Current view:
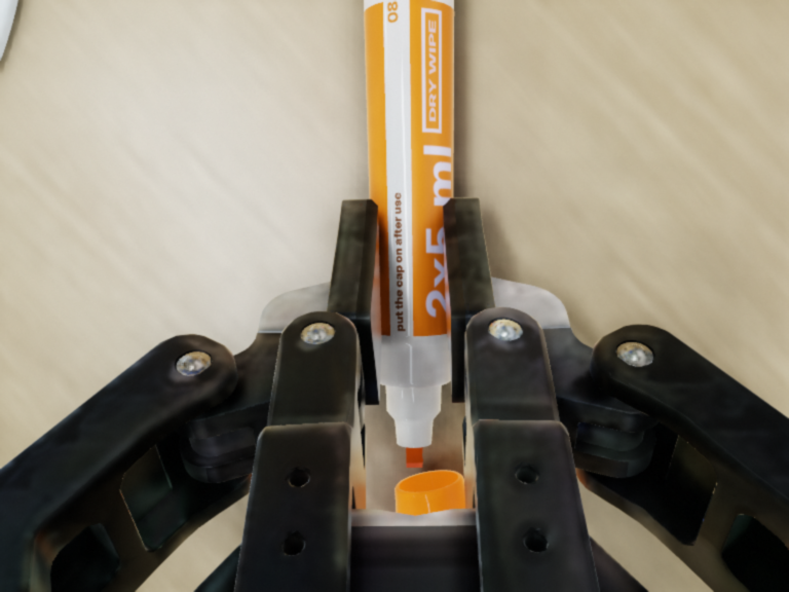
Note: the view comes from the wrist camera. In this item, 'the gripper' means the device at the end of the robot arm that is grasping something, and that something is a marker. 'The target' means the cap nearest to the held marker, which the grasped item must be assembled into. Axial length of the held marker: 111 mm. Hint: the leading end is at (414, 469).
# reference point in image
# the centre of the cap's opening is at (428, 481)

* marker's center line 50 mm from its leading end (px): (411, 231)
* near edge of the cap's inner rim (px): (430, 490)
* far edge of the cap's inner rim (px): (426, 472)
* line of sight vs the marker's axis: 73°
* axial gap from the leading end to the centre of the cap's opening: 4.0 mm
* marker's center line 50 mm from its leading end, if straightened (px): (372, 235)
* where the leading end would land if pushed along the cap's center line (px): (417, 488)
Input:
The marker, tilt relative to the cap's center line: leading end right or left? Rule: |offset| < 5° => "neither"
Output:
left
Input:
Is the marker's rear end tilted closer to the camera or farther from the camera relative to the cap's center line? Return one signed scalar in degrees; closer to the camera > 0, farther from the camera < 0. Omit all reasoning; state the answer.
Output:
1
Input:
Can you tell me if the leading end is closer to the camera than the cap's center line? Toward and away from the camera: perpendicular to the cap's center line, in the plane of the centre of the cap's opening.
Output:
yes
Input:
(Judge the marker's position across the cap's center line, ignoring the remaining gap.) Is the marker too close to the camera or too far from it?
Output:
Too close
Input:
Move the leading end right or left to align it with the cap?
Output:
right
